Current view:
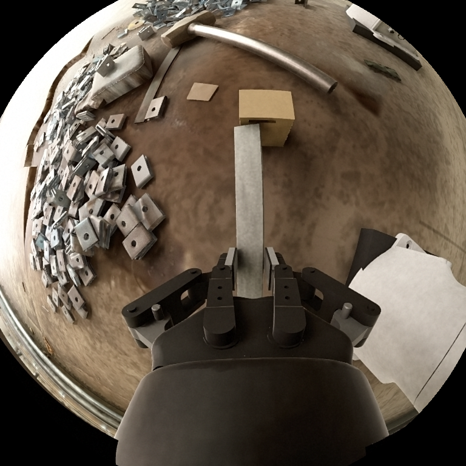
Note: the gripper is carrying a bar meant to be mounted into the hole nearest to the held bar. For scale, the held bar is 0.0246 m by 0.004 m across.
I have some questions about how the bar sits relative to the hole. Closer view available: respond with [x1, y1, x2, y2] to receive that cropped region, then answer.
[180, 80, 310, 210]
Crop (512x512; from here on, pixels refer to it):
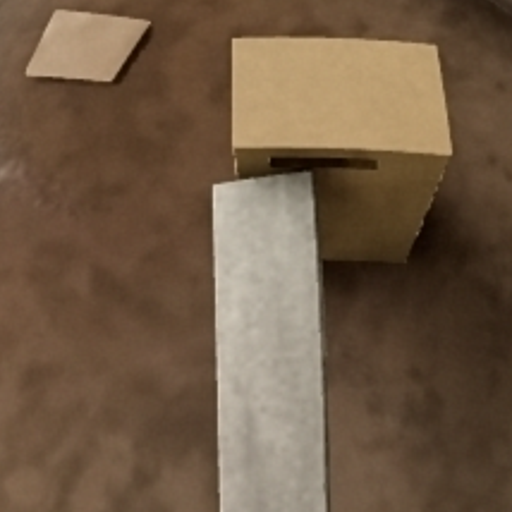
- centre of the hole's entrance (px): (324,162)
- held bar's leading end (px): (263,179)
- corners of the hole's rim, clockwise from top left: (269,156), (381,159), (378,170), (269,167)
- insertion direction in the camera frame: [0.01, -1.00, -0.07]
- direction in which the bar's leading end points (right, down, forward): [-0.02, -0.99, -0.12]
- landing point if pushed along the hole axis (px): (263,174)

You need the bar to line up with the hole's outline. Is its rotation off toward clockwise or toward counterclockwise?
It's off toward counterclockwise.

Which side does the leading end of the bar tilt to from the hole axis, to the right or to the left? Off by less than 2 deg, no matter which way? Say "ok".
ok

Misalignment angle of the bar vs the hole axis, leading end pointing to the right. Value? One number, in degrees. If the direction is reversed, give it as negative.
-1.5

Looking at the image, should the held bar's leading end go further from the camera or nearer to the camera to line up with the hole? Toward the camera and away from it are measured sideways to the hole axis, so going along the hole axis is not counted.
nearer

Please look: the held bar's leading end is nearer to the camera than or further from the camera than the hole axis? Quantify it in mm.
further, 5.3 mm

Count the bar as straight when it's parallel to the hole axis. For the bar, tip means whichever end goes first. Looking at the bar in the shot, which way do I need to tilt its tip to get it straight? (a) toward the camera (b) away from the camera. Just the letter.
b

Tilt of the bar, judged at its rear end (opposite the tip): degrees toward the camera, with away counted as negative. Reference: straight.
-3.3°

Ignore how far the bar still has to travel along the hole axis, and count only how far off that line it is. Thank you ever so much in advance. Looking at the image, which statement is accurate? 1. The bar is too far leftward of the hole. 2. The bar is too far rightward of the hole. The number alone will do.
1

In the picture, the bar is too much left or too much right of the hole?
Too much left
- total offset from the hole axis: 15.2 mm
